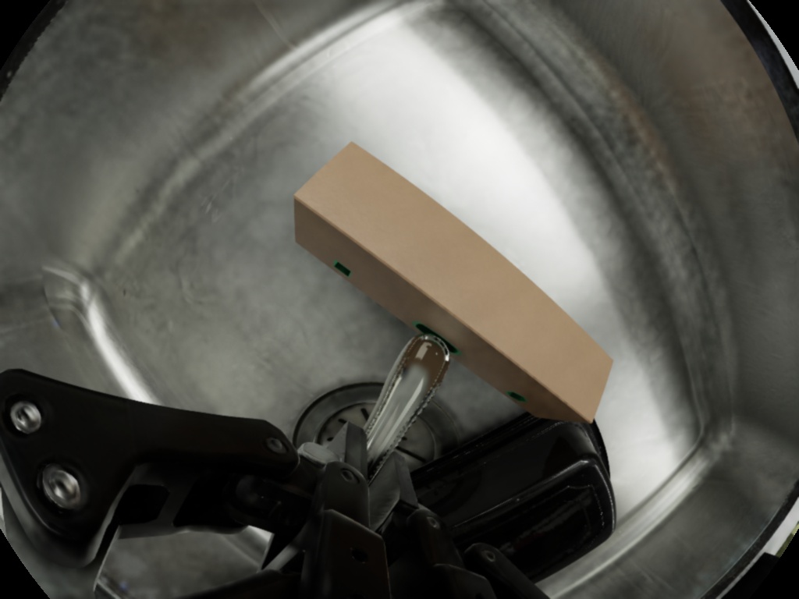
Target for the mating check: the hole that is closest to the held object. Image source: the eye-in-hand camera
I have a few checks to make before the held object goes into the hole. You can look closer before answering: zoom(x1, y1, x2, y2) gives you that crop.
zoom(320, 280, 510, 470)
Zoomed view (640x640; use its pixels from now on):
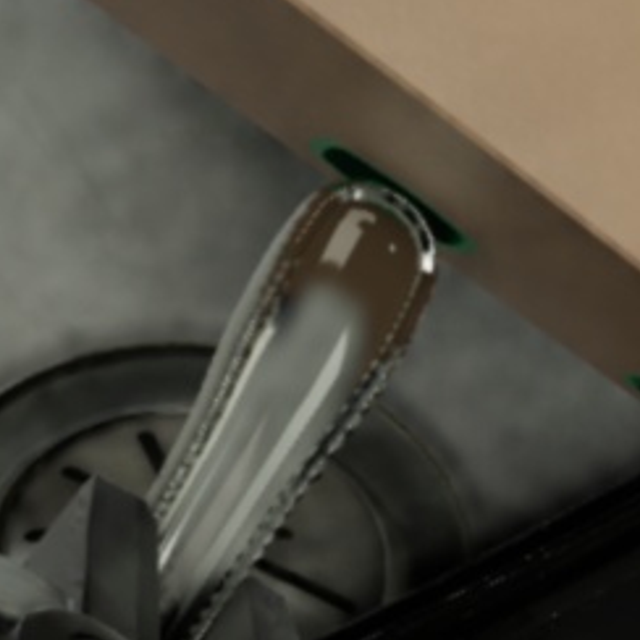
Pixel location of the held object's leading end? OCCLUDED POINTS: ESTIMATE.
(394, 201)
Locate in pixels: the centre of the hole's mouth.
(394, 198)
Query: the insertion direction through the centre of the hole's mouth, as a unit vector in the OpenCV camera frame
[0.53, -0.78, 0.34]
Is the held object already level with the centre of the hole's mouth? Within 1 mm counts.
Yes
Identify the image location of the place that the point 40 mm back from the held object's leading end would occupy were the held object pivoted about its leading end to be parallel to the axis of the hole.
(224, 471)
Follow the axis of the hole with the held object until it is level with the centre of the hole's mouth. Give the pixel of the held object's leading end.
(396, 197)
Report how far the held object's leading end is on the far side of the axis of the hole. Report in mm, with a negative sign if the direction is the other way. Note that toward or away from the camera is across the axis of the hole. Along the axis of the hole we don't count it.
-0.6
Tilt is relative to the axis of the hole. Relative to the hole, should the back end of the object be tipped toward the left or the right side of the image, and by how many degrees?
Toward the left side, 2 degrees
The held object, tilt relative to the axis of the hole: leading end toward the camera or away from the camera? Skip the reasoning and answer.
Away
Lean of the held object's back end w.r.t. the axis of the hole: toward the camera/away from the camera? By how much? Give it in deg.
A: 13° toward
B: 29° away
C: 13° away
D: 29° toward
A
